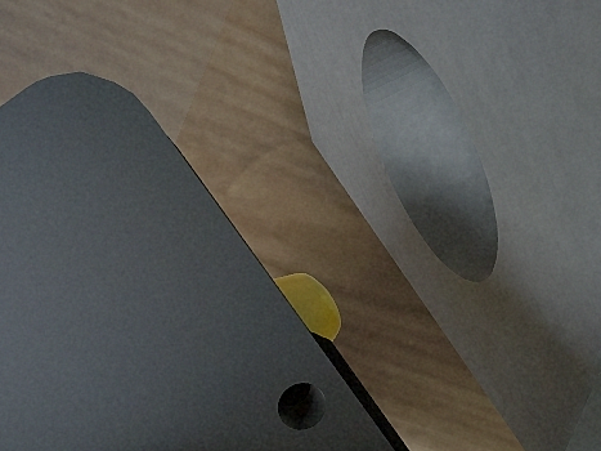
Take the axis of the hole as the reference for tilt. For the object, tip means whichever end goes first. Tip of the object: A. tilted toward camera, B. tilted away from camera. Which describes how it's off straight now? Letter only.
A
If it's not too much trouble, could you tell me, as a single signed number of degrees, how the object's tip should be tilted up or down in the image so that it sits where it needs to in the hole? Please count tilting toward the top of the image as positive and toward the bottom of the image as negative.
-10°
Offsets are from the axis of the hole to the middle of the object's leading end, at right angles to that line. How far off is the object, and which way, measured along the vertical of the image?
17.5 mm toward the bottom
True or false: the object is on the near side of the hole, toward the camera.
False
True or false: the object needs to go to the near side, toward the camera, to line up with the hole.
True
